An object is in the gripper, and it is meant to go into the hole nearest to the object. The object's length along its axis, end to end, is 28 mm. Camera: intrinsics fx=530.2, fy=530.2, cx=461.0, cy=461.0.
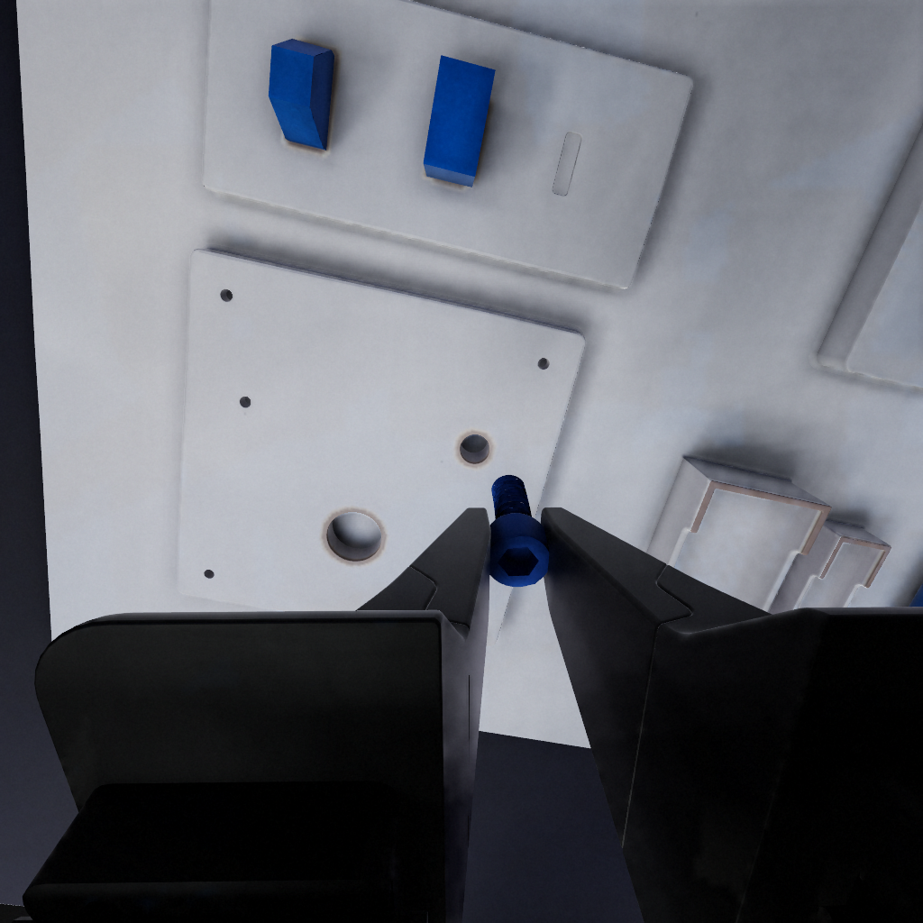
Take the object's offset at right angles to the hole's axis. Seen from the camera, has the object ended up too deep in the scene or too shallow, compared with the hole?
Too shallow
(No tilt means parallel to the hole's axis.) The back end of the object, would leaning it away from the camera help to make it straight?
No
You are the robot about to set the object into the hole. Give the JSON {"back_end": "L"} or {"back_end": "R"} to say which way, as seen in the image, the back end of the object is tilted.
{"back_end": "L"}
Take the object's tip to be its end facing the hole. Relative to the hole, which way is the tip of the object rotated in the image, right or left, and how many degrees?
Right, 2 degrees
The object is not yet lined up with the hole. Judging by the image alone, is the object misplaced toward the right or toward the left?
Toward the right
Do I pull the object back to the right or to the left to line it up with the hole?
left
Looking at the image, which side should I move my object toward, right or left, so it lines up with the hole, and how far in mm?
Left, 7.2 mm
